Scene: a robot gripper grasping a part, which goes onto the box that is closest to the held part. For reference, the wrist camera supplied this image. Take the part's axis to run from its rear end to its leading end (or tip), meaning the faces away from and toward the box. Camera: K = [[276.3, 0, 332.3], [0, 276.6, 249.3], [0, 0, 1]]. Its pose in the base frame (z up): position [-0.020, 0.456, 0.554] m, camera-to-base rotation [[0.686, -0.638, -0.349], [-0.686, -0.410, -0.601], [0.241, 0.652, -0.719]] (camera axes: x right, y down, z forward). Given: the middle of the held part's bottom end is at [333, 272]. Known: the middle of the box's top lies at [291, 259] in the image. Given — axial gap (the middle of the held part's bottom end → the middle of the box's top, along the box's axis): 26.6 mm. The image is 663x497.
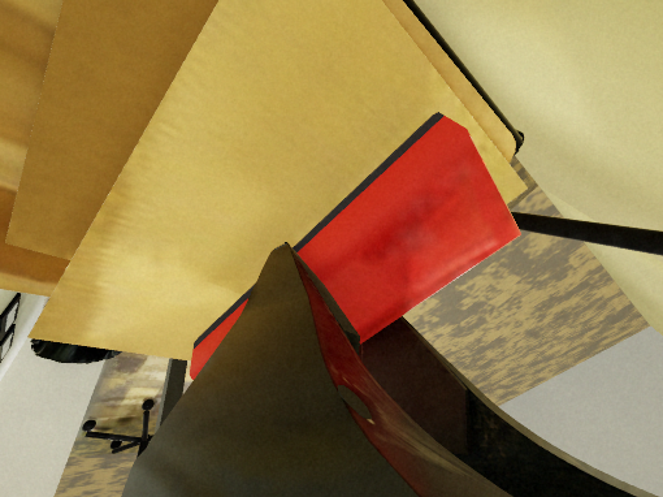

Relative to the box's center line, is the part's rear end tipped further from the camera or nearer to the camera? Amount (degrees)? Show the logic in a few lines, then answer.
Leading end at [333, 272]
20 mm back along its center line: [344, 306]
If it were straight, that would be at [345, 306]
The difference has a component of 0.0 px nearer to the camera
At about 1.37 px/mm, that's 0.0 / 1.37 = 0.0 mm
Its rear end leans asin(0.0 / 20) = 0° that way
=> 0°
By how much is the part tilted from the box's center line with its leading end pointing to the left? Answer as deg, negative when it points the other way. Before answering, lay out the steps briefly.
Leading end at [333, 272]
20 mm back along its center line: [344, 306]
If it were straight, that would be at [345, 306]
The difference has a component of 0.9 px to the left
At about 2.36 px/mm, that's 0.9 / 2.36 = 0.4 mm
Its rear end leans asin(0.4 / 20) = 1° that way, so its leading end points to the right
=> -1
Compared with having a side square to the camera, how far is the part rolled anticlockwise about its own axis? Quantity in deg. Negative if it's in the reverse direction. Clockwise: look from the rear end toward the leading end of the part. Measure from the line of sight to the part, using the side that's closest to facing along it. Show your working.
Across its leading end, its midline runs from [245, 346] to [463, 164]
Square to the camera, that would run from [190, 318] to [474, 228]
So it's rolled about 32° anticlockwise
=> +32
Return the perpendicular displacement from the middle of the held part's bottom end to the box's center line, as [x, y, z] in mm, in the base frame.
[-21.0, 4.2, 0.0]
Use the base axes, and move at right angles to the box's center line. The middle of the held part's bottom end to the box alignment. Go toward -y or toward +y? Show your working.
Move to the right ≈ -19.2 mm, along [0.79, -0.61, 0.00]
Move further from the camera ≈ 9.4 mm, along [-0.61, -0.79, 0.00]
y: -19.2 × -0.61 + 9.4 × -0.79 = 4.3 mm
=> +y
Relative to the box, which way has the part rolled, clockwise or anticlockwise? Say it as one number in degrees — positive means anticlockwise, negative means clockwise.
-1
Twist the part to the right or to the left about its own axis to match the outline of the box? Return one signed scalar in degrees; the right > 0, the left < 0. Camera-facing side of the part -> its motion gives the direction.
-1
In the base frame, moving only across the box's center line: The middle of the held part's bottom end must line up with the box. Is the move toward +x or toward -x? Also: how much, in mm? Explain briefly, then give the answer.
Move to the right ≈ -19.2 mm, along [0.79, -0.61, 0.00]
Move further from the camera ≈ 9.4 mm, along [-0.61, -0.79, 0.00]
x: -19.2 × 0.79 + 9.4 × -0.61 = -20.9 mm
=> 20.9 mm -x
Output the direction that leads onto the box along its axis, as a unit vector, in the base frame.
[0.00, 0.00, -1.00]
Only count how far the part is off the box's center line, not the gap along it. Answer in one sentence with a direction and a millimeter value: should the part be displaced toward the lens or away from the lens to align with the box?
It should be displaced 9.4 mm away from the lens.
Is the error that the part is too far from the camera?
No
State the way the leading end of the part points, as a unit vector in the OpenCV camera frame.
[-0.22, -0.66, 0.72]
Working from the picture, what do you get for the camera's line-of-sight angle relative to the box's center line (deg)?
44
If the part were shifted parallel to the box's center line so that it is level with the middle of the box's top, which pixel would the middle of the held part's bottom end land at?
[322, 238]
